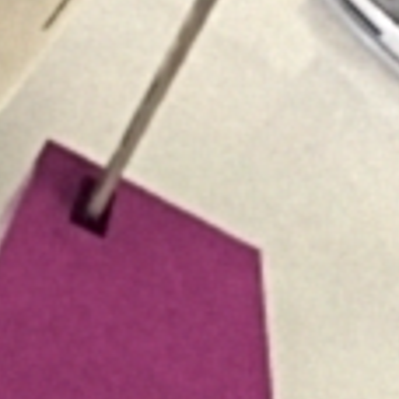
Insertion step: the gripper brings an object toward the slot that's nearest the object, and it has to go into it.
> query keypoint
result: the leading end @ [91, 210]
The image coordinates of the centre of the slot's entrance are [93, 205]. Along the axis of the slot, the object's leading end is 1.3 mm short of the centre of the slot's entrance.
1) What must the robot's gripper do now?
Tilt the object's top 5° to the right and 3° away from the viewer, pivoting on its leading end. Move the object 3.0 mm away from the viewer. Then guide it straight in.
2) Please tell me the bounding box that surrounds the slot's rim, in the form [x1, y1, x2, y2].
[67, 173, 116, 239]
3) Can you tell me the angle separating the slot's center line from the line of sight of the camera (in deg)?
54°
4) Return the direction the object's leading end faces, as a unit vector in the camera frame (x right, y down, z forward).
[-0.47, 0.75, 0.47]
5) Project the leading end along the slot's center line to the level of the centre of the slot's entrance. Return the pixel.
[86, 218]
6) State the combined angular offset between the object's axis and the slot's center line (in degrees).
6°
